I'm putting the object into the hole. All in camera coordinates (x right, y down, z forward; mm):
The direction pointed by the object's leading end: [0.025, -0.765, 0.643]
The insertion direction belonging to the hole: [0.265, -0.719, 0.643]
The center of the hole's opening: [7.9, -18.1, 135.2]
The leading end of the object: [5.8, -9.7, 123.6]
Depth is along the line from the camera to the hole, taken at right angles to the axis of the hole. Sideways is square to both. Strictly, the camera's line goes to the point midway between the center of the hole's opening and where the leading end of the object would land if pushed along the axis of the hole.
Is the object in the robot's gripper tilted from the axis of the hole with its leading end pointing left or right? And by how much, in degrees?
14° left
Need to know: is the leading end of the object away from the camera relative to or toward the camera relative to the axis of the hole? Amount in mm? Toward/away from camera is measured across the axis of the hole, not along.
3.3 mm toward
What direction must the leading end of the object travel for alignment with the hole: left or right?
Left
